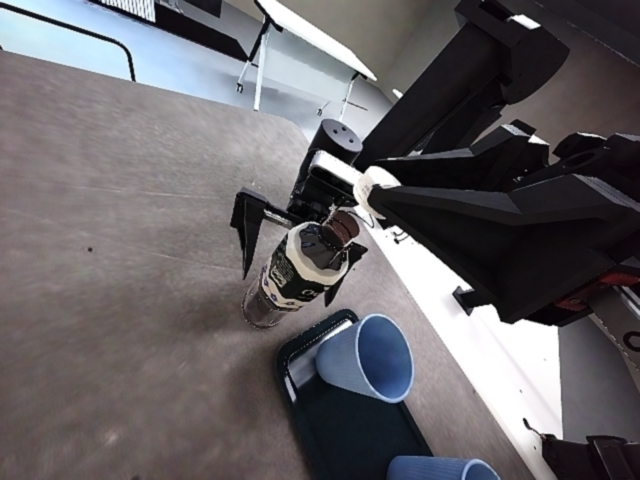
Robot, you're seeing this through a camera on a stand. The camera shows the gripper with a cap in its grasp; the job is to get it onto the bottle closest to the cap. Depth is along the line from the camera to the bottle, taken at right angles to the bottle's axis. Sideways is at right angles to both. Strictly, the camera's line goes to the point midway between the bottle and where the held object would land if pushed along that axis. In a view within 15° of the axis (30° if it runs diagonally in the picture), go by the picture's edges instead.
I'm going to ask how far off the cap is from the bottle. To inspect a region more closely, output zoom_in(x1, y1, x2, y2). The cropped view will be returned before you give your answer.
zoom_in(300, 160, 400, 260)
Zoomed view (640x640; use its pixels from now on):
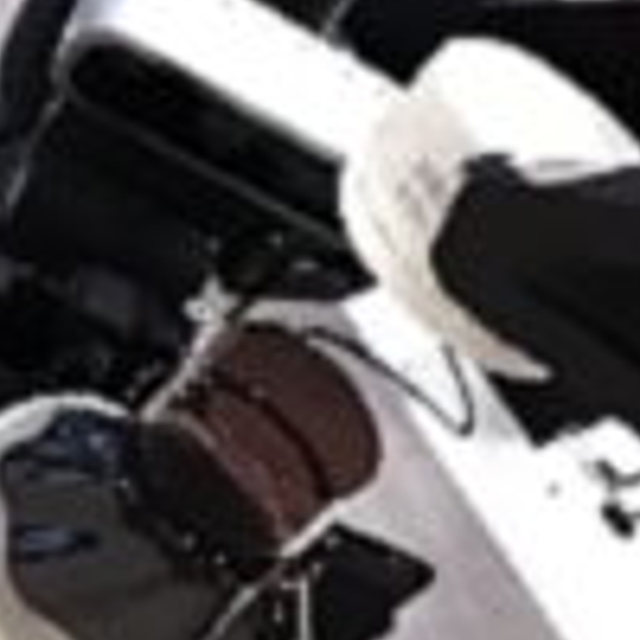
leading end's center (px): (460, 260)
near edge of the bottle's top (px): (246, 453)
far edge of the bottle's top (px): (340, 362)
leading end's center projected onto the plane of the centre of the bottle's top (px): (312, 406)
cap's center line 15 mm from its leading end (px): (569, 150)

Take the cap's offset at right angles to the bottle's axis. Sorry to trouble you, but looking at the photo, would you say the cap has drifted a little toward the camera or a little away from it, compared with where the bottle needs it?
away

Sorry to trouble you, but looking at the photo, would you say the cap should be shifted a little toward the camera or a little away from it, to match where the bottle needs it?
toward
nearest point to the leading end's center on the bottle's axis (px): (443, 258)
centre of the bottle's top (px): (296, 405)

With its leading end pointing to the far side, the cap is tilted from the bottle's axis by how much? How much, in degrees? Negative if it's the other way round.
-1
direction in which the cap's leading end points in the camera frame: [-0.48, 0.54, 0.69]
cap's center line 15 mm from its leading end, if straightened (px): (570, 152)
